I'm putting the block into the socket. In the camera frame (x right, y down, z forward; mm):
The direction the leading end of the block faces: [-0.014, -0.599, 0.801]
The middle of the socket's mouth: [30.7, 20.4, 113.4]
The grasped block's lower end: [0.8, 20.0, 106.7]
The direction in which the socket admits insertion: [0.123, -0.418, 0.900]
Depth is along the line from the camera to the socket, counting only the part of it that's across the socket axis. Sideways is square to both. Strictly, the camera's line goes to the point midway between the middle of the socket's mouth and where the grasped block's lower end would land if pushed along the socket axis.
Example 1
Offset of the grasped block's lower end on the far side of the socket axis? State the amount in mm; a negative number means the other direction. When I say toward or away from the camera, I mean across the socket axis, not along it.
-5.2
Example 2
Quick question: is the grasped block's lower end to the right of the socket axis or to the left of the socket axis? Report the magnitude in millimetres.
left, 28.6 mm
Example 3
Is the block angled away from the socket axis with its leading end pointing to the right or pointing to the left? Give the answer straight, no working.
left
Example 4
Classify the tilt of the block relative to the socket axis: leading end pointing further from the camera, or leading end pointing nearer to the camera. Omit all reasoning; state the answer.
nearer
